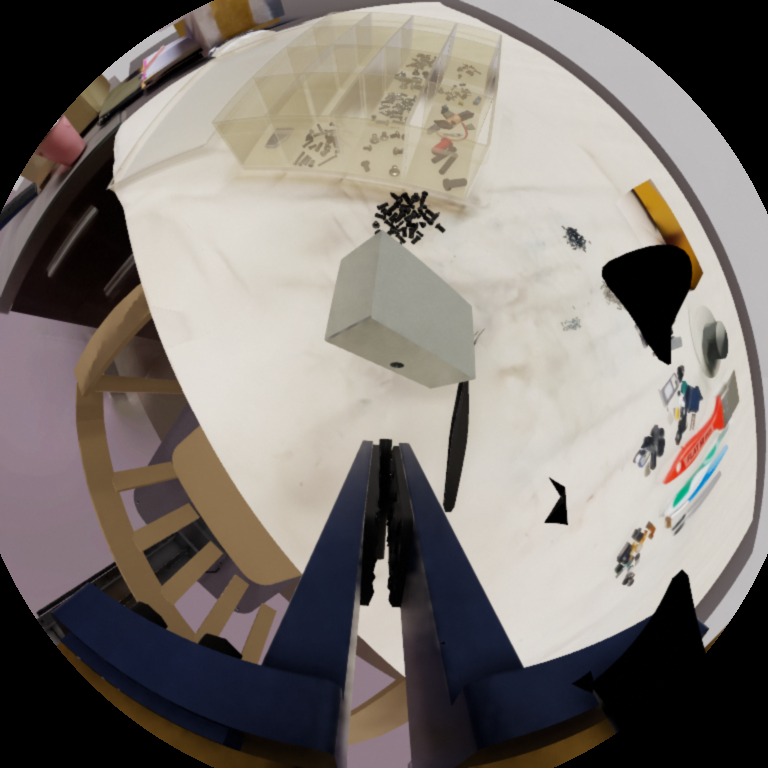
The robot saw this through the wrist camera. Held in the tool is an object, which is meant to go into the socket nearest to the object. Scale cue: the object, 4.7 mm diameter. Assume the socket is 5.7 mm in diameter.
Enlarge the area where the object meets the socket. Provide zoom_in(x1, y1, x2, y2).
zoom_in(280, 320, 530, 570)
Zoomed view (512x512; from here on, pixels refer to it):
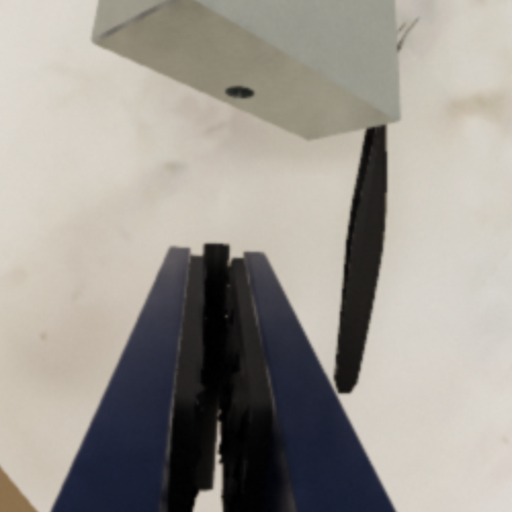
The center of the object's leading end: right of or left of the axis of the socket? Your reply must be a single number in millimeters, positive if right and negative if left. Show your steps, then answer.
Leading end at (216, 244), socket at (239, 92)
Gap along the axis ≈ 29.6 mm
Pushed straight in, it lands at (229, 91)
Its miss has a component of 10.7 px left
Scale that way ≈ 5.18 px/mm
Offset = 10.7 / 5.18 = 2.1 mm
Answer: -2.1
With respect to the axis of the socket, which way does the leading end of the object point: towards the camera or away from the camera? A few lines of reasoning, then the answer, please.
If it were straight, the object would be seen about 82° from end-on
It's seen about 86° from end-on
Its tail end leans 86 - 82 = 4° away from the camera, so its leading end points towards the camera
Answer: Towards
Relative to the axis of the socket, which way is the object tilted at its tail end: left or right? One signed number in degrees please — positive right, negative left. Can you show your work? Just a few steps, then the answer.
Leading end at (216, 244)
30 mm back along its center line: (205, 409)
If it were straight, that would be at (202, 411)
The difference has a component of 2.8 px right
At about 5.71 px/mm, that's 2.8 / 5.71 = 0.5 mm
Its tail end leans asin(0.5 / 30) = 1° that way, so its leading end points left
Answer: 1
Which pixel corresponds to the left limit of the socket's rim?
(224, 91)
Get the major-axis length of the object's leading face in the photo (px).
26 px
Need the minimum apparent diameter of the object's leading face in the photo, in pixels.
2 px
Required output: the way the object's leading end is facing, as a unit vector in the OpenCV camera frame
[0.07, -0.97, 0.25]
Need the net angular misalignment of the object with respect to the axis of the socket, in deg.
4°
